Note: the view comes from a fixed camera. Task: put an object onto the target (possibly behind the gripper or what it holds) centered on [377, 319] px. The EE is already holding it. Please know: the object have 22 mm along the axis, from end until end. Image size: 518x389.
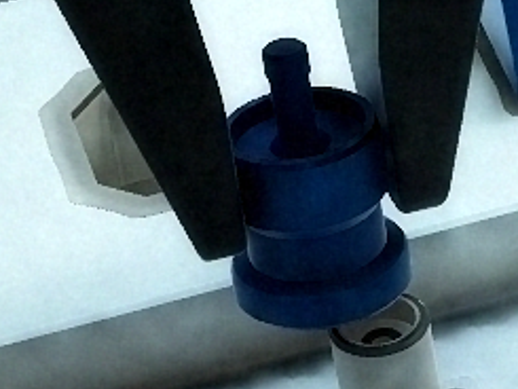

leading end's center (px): [324, 286]
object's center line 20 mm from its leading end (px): [288, 72]
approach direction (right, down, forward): [0.09, 0.74, 0.67]
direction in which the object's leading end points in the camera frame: [0.11, 0.81, 0.57]
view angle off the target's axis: 52.3°
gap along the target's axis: 2.3 mm
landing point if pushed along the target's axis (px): [328, 307]
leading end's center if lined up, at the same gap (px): [374, 298]

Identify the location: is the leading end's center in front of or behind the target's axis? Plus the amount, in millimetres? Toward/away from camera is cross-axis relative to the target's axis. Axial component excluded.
behind, 2.7 mm

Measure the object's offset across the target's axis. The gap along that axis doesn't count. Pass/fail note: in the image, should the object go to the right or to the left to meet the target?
To the right

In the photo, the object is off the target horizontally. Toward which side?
The left side

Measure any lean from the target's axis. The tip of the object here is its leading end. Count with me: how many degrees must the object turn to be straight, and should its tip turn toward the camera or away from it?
7.1 degrees, away from the camera.
